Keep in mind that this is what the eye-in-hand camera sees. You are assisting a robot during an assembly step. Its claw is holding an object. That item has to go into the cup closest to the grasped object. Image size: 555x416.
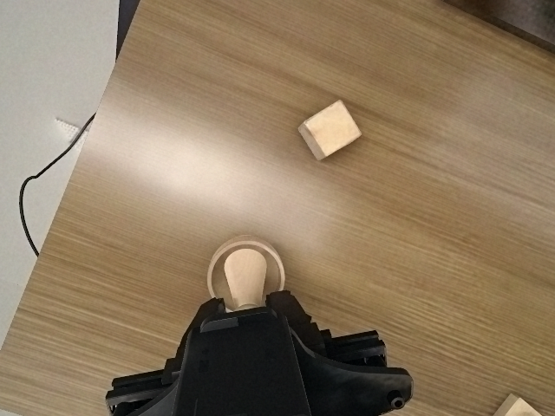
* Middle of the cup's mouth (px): (246, 278)
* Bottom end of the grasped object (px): (245, 266)
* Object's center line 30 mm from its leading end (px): (247, 299)
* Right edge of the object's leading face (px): (266, 266)
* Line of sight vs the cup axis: 13 deg
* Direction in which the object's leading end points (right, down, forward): [-0.11, -0.41, 0.90]
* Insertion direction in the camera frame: [-0.10, -0.03, 0.99]
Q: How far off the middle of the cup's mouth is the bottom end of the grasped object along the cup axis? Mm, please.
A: Hard to tell from nearly end-on: roughly 0 to 12 mm. A look from the side would help.
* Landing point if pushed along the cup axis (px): (245, 264)
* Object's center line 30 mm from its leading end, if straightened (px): (246, 277)
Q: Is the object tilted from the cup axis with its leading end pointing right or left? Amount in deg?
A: Left, 1 deg
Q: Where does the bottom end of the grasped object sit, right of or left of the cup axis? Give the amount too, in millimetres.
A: Left, 0.6 mm
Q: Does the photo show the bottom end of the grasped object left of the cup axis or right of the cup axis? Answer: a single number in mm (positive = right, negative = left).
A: -0.6
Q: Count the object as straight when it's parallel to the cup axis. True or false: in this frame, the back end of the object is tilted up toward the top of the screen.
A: False
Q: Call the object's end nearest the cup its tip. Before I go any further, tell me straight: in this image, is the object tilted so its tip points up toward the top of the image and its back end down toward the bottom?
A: Yes
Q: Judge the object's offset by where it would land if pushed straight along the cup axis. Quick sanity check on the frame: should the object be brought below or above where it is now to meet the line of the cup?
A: Below
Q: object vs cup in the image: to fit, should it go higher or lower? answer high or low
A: low
